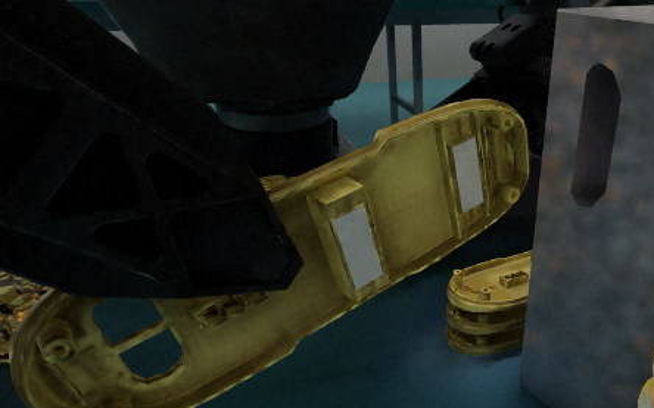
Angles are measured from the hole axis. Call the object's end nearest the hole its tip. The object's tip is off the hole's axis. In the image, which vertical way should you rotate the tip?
Down
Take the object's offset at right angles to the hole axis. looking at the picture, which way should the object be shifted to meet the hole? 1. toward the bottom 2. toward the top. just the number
1
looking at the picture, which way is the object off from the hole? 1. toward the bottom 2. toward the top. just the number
2
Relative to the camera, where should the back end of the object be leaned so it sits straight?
Toward the camera
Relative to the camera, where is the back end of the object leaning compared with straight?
Away from the camera
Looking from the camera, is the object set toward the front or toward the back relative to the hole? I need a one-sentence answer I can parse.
It is set toward the front.
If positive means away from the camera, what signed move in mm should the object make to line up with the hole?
+1 mm
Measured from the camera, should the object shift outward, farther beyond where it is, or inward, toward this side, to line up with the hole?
Outward
